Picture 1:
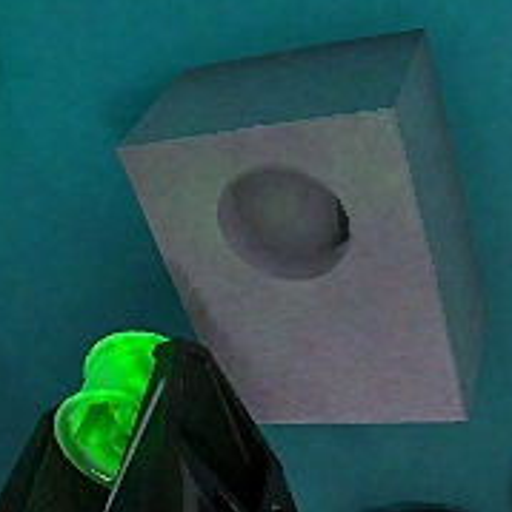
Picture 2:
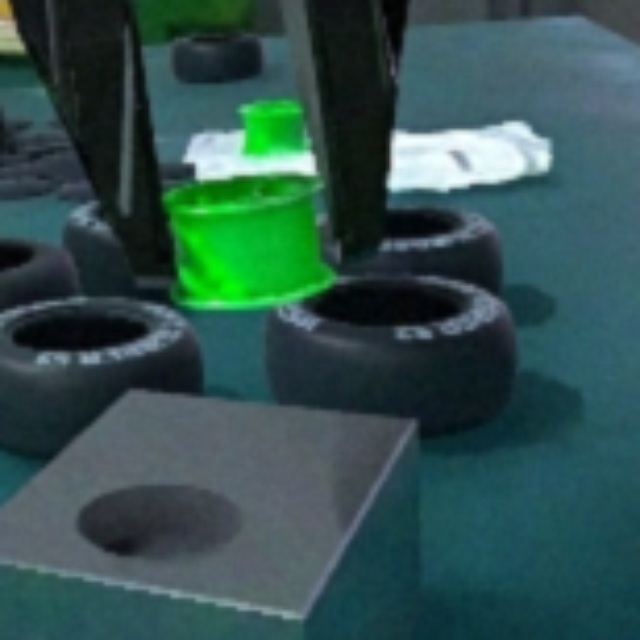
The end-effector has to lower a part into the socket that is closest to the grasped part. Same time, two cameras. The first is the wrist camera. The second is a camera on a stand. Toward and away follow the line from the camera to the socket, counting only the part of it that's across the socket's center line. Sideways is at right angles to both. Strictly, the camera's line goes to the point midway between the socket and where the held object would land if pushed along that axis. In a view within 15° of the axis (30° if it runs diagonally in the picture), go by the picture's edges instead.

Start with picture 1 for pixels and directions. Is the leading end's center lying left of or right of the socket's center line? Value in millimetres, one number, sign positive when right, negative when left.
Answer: -5.7
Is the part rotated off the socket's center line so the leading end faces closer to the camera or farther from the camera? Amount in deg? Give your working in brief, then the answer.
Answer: If it were straight, the part would be seen about 51° from end-on
It's seen about 48° from end-on
Its back end leans 51 - 48 = 3° closer to the camera, so its leading end points farther from the camera
Answer: farther, 3°
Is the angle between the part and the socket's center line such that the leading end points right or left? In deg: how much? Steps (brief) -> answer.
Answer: Leading end at x=153, y=385
10 mm back along its center line: x=130, y=435
If it were straight, that would be at x=125, y=435
The difference has a component of 5.0 px right
At about 7.44 px/mm, that's 5.0 / 7.44 = 0.7 mm
Its back end leans asin(0.7 / 10) = 4° that way, so its leading end points left
Answer: left, 4°
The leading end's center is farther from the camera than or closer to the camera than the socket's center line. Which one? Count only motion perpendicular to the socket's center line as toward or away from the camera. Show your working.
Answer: Picture 1: leading end at x=153, y=385, socket at x=282, y=225
Picture 2: leading end at x=251, y=286, socket at x=159, y=519
Let g be the gap along the axis, d the offset away from picture 1's camera, and s the offset to the right in picture 1
s ≈ -5.7 mm
In picture 1 it looks 28.4 mm out along the axis: 0.62 g + 0.79 d + 0.02 s = 28.4
In picture 2 it looks 28.0 mm out along the axis: 0.9 g + 0.2 d + 0.39 s = 28.0
Solving: g = 31.0 mm, d = 11.8 mm
Answer: farther
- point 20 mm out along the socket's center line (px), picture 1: x=242, y=303
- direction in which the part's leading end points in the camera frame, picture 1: [0.25, -0.62, 0.75]
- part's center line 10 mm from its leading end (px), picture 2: x=241, y=208
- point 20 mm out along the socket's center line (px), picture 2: x=149, y=374
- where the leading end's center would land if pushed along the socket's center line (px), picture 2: x=263, y=515
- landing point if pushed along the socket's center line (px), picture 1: x=224, y=259
